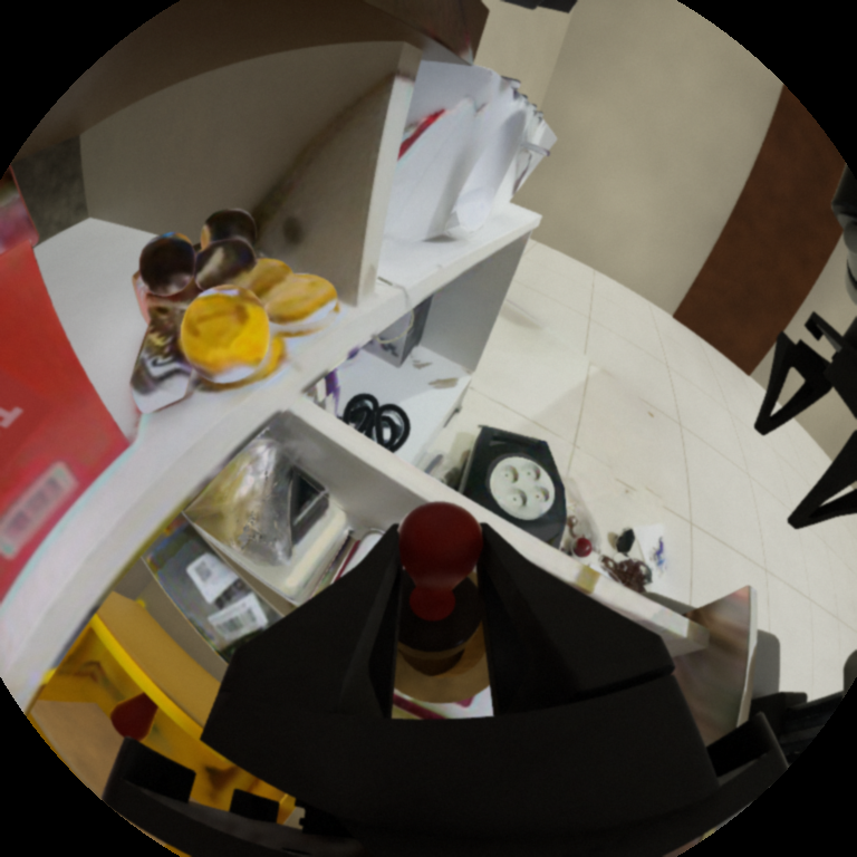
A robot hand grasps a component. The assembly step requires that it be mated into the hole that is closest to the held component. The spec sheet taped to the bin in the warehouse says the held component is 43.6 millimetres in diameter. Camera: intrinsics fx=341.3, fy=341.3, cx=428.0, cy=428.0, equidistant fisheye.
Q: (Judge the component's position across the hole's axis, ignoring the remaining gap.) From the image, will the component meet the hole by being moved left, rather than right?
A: No

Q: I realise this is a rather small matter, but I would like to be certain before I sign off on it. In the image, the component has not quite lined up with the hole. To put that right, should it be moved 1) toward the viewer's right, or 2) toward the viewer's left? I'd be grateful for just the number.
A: 1

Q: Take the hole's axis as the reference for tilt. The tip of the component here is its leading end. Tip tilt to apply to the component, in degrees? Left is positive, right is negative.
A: +9°

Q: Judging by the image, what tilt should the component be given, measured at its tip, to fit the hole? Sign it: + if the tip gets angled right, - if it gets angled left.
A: -9°

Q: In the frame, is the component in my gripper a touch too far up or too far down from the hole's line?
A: up

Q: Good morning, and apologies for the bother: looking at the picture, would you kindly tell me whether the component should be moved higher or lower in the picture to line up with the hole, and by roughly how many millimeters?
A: Lower, by 6.2 mm

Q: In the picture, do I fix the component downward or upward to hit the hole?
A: Fix it downward in the picture.

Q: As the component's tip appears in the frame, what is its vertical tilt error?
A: Tip tilted down

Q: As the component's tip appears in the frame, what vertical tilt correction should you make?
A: Tip tilted up
